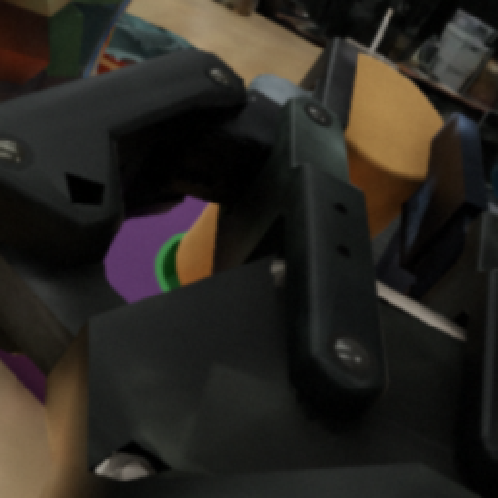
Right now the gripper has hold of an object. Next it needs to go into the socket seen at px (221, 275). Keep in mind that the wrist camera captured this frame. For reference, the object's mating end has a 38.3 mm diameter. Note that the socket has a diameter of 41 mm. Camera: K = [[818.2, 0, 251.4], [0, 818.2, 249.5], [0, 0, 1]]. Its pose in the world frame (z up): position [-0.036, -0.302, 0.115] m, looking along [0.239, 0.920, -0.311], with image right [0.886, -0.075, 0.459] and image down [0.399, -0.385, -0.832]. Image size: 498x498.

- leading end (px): (233, 278)
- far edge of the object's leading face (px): (250, 235)
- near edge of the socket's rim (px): (207, 317)
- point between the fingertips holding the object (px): (379, 113)
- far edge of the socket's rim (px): (235, 238)
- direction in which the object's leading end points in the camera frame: [-0.48, 0.53, 0.70]
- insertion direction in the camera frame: [-0.26, 0.71, 0.65]
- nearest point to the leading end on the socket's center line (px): (240, 222)
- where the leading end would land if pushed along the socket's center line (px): (214, 332)
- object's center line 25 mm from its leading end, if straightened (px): (256, 215)
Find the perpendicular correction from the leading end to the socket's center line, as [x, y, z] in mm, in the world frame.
[-0.8, 24.4, 9.1]
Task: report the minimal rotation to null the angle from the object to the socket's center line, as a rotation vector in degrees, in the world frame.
[-8, -13, -7]
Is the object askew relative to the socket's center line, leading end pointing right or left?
left
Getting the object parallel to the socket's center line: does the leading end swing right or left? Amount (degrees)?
15° right
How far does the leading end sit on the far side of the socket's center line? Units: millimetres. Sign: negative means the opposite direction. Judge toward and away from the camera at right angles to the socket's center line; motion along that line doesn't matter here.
-25.7
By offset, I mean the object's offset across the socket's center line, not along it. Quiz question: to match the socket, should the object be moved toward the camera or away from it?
Away from it
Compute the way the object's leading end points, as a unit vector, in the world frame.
[-0.04, 0.48, -0.88]
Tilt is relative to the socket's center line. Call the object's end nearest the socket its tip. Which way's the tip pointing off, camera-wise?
Away from the camera.
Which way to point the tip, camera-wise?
Toward the camera.
